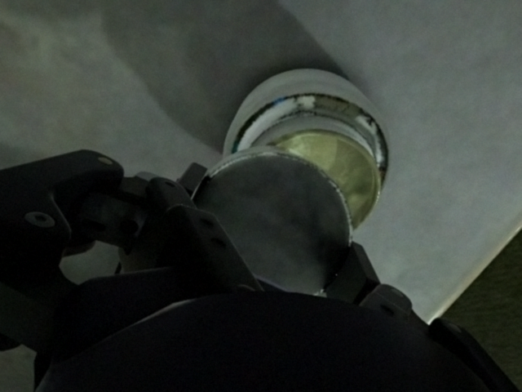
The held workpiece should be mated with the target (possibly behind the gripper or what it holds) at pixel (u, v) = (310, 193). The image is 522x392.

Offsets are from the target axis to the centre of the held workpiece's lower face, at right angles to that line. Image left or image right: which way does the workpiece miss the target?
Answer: Image left

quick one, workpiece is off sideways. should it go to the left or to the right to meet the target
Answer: to the right

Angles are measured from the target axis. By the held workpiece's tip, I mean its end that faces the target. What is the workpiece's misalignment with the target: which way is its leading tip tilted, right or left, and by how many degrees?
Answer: Left, 2 degrees

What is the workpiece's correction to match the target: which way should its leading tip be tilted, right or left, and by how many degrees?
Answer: Right, 2 degrees

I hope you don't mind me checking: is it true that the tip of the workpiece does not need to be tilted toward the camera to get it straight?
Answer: No

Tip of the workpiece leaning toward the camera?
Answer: No

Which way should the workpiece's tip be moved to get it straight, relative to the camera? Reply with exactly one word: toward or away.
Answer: toward
